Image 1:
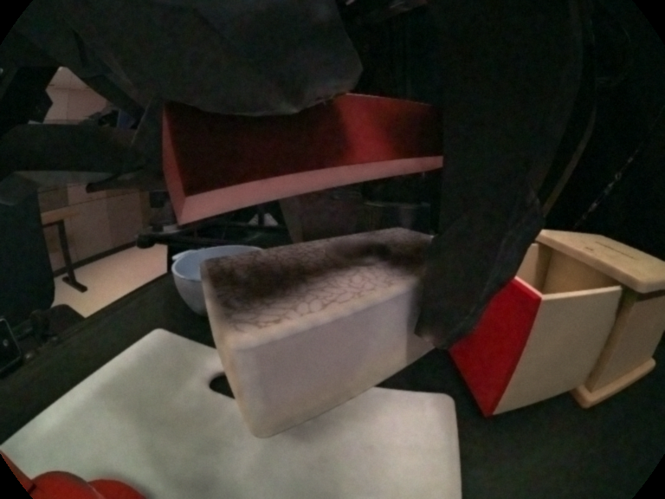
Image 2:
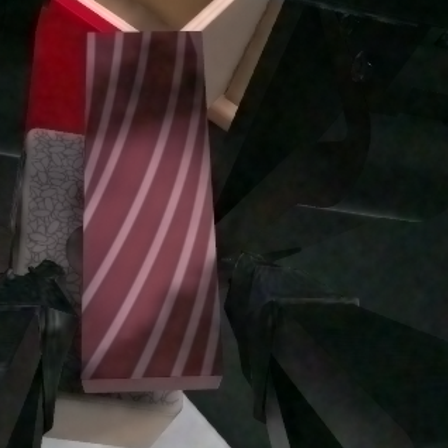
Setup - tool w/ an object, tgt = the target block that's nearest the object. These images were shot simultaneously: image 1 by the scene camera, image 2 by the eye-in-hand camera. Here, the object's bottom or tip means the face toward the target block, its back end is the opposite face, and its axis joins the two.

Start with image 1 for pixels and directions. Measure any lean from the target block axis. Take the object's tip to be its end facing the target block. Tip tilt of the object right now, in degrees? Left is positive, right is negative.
-17°
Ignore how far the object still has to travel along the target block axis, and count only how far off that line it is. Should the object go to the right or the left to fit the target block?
It should go to the left.
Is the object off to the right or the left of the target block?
It's off to the right.
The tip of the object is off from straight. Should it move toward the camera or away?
away
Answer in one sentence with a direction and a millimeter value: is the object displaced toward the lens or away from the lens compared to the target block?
It is displaced 5 mm toward the lens.
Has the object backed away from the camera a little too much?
No
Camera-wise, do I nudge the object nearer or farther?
farther
